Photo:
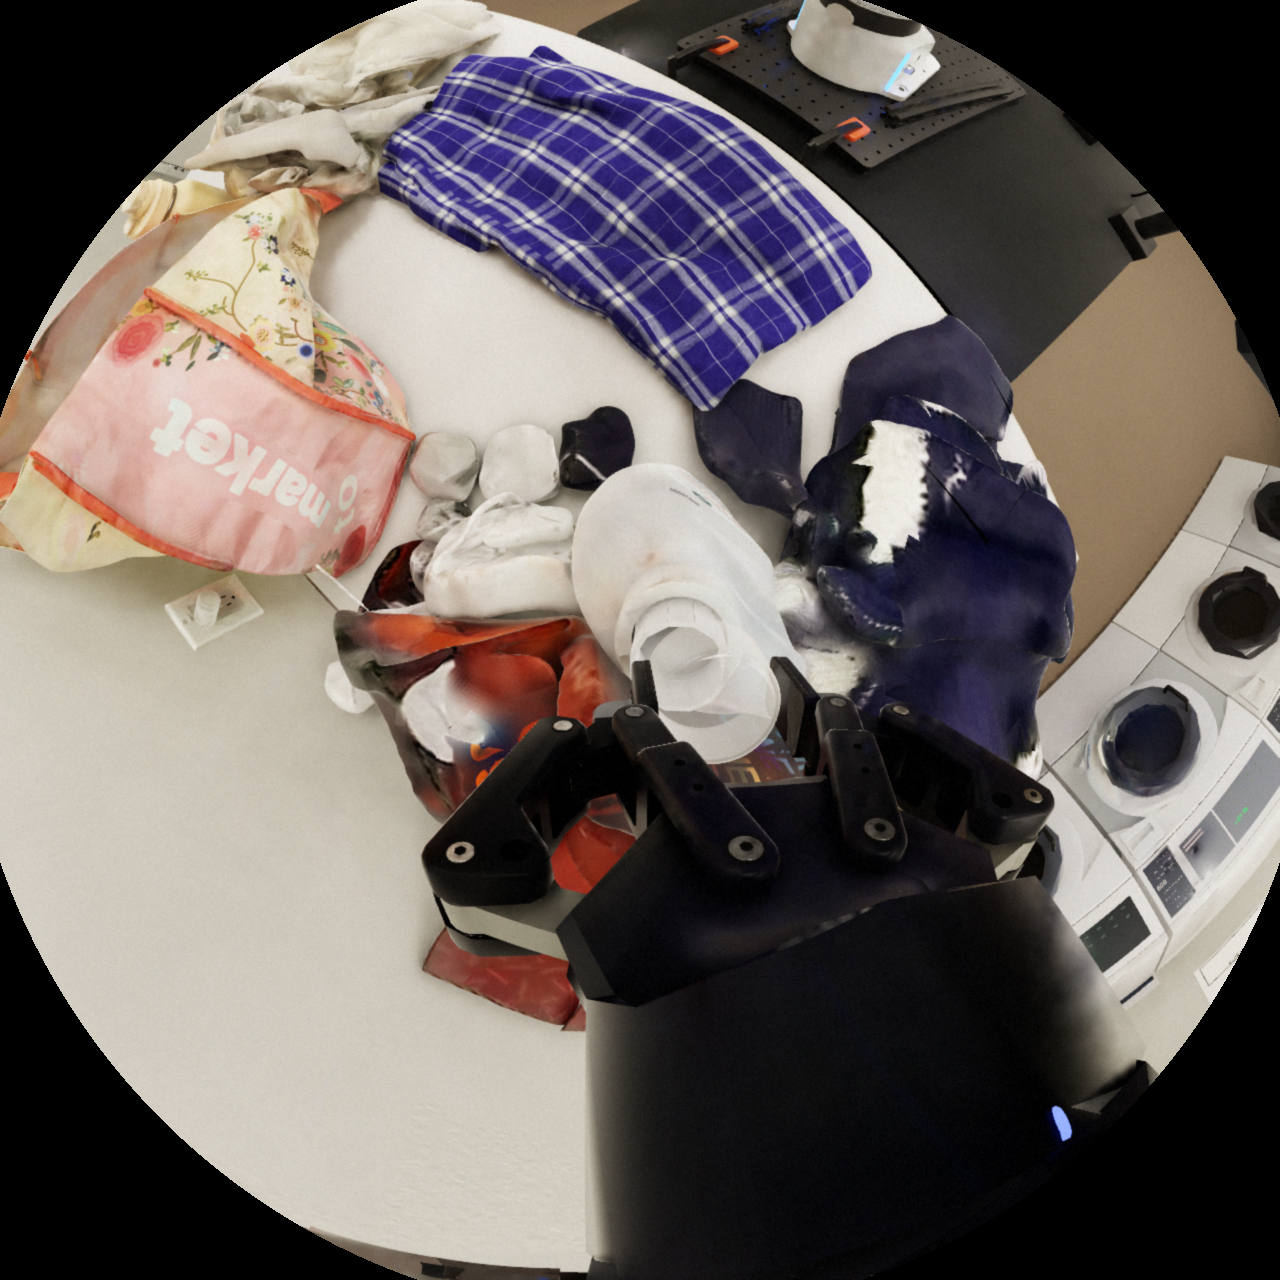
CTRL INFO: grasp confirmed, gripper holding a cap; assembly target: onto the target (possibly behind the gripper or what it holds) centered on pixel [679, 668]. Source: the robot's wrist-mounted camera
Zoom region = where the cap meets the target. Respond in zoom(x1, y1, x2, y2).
zoom(570, 520, 820, 770)
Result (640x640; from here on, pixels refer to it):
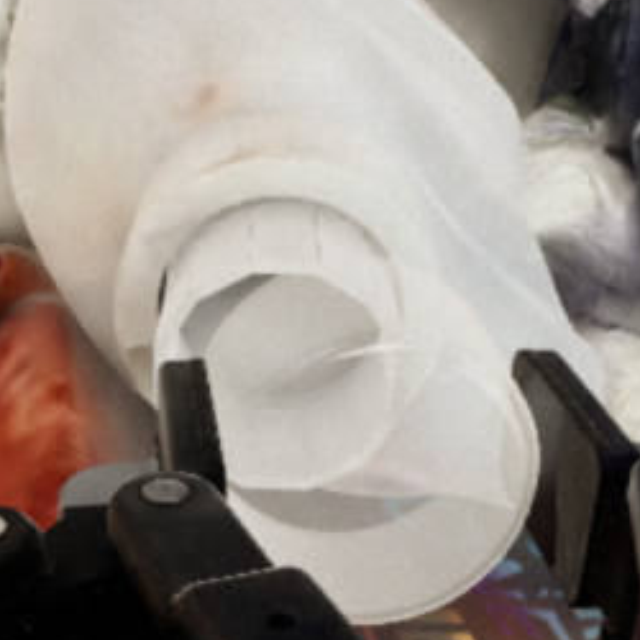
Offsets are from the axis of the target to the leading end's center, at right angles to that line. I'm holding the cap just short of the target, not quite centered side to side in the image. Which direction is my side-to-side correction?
Leftward.
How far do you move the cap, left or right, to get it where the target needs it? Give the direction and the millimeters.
9.9 mm left
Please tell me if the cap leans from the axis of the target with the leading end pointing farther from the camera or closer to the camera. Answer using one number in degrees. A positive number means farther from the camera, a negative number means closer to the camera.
1
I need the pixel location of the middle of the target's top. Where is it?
(280, 381)
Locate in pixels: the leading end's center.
(348, 403)
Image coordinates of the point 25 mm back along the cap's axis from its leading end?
(380, 488)
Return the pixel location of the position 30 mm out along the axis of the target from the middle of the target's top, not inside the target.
(279, 482)
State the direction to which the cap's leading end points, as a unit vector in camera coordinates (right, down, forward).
[-0.04, -0.36, 0.93]
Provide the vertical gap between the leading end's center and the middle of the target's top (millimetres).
8.2 mm
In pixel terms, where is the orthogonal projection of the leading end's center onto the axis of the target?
(280, 405)
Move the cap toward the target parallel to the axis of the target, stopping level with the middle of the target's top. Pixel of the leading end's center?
(345, 379)
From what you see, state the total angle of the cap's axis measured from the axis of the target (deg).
7°
